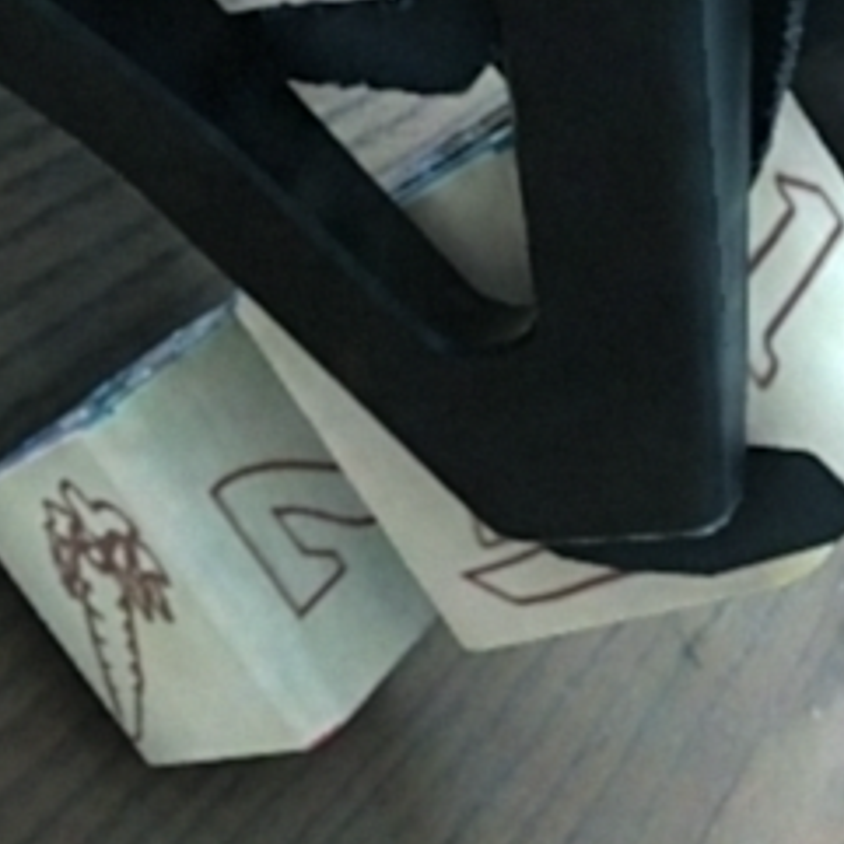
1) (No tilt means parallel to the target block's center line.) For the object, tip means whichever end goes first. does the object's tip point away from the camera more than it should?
no

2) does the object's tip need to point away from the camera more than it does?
yes

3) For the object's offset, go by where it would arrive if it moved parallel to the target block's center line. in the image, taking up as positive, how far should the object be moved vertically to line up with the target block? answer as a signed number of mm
-3.6 mm

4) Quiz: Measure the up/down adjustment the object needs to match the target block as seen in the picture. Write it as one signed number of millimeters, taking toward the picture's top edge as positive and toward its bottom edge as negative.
-3.6 mm

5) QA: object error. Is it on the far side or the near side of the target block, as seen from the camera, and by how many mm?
Far side, 5.5 mm

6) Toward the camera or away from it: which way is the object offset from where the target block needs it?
Away
